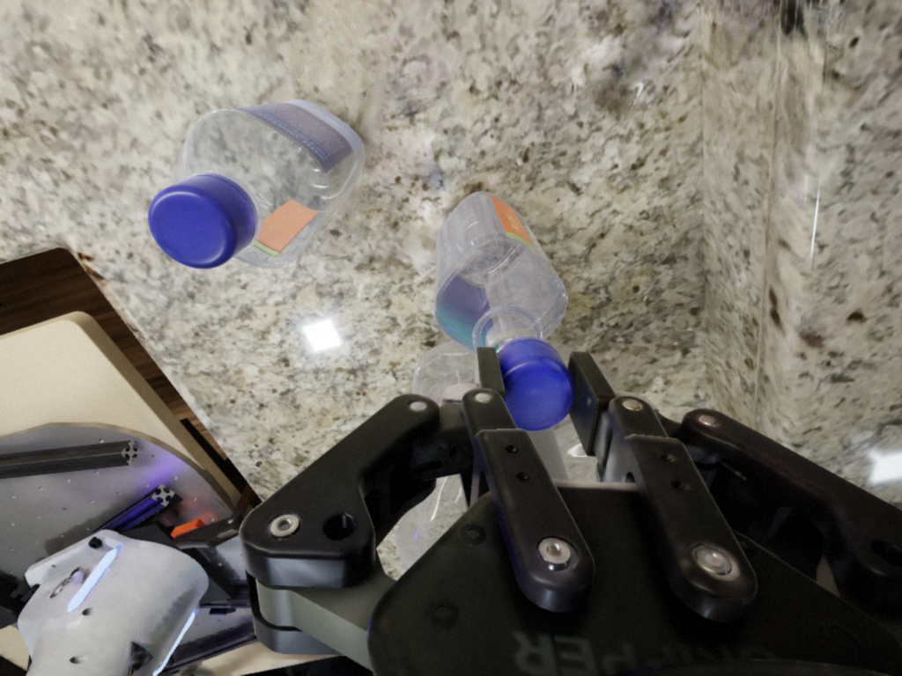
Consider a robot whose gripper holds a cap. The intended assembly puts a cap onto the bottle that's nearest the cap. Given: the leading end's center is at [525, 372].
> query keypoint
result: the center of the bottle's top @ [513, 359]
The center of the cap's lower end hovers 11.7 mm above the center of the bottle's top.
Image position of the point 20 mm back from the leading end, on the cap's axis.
[533, 393]

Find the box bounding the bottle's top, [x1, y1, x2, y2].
[484, 333, 543, 383]

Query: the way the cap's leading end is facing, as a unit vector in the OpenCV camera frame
[0.01, -0.30, 0.95]

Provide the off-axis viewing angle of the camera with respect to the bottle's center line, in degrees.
34.0 degrees

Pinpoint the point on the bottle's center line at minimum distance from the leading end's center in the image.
[517, 375]

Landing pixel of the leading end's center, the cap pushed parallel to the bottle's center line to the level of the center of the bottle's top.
[520, 357]

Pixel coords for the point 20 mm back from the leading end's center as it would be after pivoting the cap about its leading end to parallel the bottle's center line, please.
[534, 404]

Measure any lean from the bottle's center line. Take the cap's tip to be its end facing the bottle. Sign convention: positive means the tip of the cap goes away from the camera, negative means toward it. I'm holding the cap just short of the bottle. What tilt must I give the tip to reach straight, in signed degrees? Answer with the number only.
-12.4

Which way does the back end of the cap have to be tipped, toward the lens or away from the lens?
Away from the lens

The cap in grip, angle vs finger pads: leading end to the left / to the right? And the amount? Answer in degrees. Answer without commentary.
Right, 0.2 degrees

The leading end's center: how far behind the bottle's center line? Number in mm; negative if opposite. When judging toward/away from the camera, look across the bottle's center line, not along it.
-0.1

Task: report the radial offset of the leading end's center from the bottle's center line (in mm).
3.1 mm
